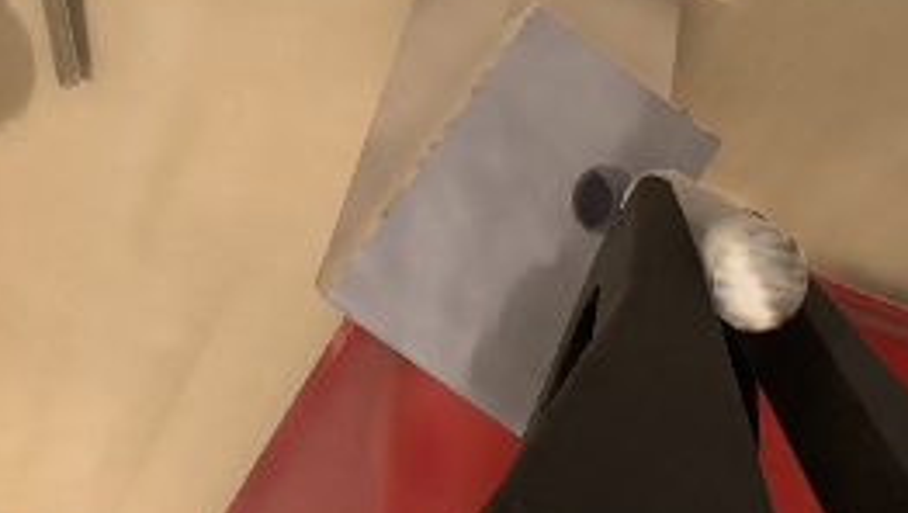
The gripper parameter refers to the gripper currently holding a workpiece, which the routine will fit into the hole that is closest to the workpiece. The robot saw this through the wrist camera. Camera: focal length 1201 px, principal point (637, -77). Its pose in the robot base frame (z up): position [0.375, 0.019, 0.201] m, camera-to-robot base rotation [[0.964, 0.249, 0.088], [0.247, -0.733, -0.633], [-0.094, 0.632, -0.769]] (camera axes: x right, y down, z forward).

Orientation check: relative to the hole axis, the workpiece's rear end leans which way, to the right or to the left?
Left
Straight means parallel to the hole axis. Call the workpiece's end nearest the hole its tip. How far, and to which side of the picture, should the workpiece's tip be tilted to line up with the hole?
4° to the left
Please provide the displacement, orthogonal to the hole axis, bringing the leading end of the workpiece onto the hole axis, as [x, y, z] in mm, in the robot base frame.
[3.5, 0.7, -1.9]
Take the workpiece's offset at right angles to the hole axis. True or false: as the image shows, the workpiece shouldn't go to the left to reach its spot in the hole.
True
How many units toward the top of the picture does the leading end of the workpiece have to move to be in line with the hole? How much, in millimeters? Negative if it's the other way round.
1
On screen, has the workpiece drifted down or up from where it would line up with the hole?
Down
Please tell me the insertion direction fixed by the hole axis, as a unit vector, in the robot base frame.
[-0.14, -0.82, -0.55]
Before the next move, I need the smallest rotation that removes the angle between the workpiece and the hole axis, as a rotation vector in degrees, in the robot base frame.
[-10, 2, -1]
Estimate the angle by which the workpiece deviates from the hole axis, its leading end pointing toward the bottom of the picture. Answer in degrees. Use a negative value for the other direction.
-9
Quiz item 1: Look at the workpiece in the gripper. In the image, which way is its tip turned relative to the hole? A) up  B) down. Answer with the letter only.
A
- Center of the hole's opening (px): (605, 199)
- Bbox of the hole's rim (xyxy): [572, 165, 637, 234]
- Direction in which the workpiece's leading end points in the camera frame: [-0.21, 0.07, 0.98]
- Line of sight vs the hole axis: 15°
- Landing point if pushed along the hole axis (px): (582, 206)
